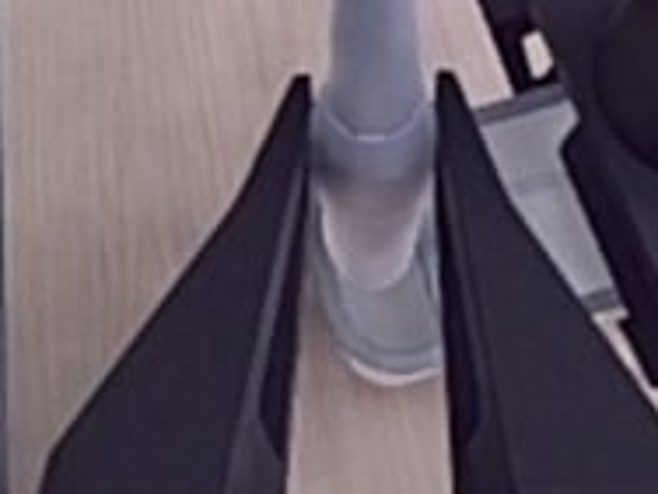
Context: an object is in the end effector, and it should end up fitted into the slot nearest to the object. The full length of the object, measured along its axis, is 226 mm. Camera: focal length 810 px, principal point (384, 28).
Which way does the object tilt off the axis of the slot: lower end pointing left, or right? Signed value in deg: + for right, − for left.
-1
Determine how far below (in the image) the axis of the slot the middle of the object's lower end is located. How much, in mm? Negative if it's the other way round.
+1.8
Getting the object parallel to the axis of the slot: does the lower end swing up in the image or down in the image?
Down
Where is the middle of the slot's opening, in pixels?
(373, 252)
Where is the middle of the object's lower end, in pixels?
(372, 250)
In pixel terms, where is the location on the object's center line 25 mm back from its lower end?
(372, 236)
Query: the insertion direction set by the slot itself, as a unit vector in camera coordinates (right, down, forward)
[0.00, 0.46, 0.89]
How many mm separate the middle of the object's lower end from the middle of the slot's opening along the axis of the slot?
Can't tell exactly from nearly end-on: about 8 to 37 mm. A side view would settle it.
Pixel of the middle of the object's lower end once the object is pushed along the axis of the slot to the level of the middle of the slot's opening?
(372, 258)
